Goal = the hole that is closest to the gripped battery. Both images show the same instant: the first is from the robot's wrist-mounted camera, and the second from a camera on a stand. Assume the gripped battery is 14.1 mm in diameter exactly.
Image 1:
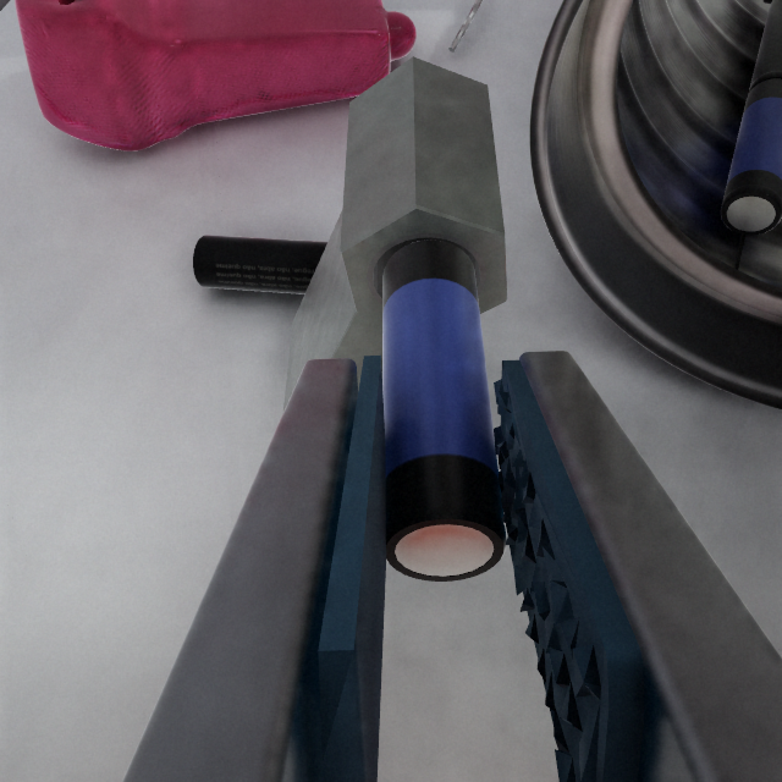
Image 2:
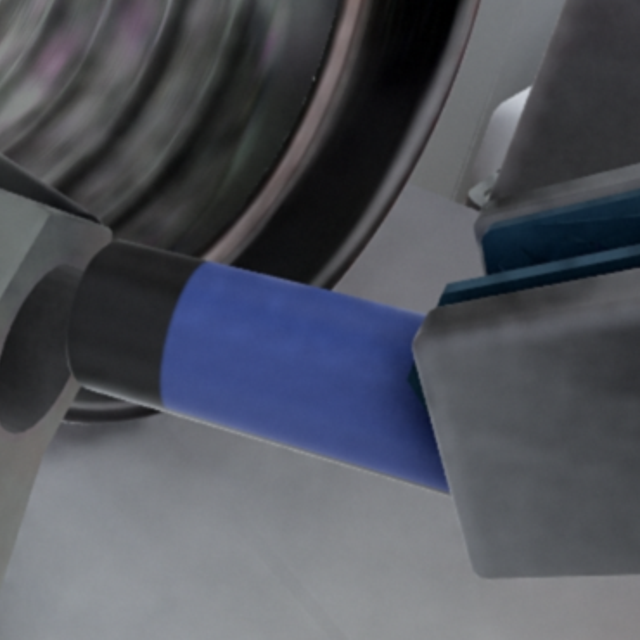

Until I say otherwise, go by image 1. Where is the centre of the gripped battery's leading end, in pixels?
(428, 269)
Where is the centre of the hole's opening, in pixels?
(426, 278)
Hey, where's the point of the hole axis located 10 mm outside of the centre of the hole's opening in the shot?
(427, 323)
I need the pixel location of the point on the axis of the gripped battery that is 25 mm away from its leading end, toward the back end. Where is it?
(435, 387)
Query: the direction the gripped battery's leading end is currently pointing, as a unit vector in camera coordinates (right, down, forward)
[0.00, -0.74, 0.68]
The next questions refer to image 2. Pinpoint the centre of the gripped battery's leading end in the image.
(87, 310)
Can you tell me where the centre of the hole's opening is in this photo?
(44, 350)
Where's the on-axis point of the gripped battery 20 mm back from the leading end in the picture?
(288, 364)
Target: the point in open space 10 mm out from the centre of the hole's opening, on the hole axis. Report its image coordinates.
(134, 386)
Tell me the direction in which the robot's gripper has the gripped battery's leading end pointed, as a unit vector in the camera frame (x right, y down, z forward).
[-0.91, -0.29, 0.28]
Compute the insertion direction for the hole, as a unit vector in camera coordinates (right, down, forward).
[-0.90, -0.38, 0.23]
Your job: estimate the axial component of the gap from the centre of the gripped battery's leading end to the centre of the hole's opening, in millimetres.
4.0
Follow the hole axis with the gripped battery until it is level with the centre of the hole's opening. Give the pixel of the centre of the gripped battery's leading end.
(51, 296)
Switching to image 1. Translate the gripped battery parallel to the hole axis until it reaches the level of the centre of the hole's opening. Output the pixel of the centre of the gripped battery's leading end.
(427, 251)
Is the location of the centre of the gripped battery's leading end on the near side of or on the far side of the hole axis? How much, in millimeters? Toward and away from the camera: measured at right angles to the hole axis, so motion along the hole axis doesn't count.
5.9 mm to the near side
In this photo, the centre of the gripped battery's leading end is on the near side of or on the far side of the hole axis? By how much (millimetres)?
5.9 mm to the near side
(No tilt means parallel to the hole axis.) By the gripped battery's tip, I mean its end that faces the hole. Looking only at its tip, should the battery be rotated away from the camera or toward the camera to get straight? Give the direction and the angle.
Toward the camera, 6°
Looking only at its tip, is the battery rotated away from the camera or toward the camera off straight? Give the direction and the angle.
Away from the camera, 6°
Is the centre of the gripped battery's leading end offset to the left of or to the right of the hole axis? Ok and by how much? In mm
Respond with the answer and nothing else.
0.4 mm right
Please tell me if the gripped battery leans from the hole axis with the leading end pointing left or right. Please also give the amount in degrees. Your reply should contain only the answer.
1° left
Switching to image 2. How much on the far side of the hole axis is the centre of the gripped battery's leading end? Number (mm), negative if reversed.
-3.0
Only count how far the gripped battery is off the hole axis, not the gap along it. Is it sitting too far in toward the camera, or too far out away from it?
Too far in toward the camera
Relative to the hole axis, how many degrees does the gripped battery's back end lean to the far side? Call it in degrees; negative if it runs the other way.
-2
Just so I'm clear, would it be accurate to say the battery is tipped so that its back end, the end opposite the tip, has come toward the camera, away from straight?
Yes
